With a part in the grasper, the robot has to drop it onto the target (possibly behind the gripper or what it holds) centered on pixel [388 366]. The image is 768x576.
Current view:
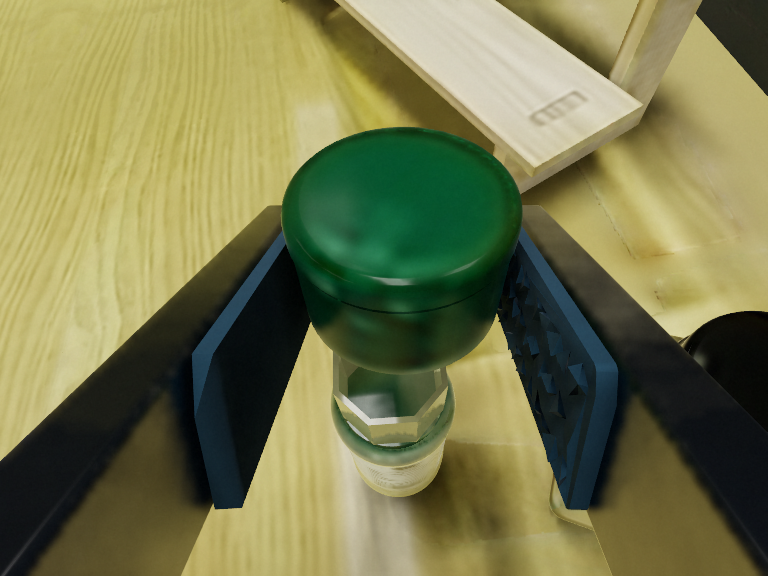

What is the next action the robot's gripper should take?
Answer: Tilt the part's back end 8° to the near side, pivoting on its lower end. Shift the part 3.7 mm left and 1.8 mm to the near side. Then push it straight on.
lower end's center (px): [401, 290]
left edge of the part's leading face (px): [307, 295]
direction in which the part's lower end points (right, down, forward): [0.04, 0.61, 0.79]
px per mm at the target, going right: 4.2
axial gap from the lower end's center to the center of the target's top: 33.1 mm
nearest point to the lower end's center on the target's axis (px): [381, 300]
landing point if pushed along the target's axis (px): [403, 358]
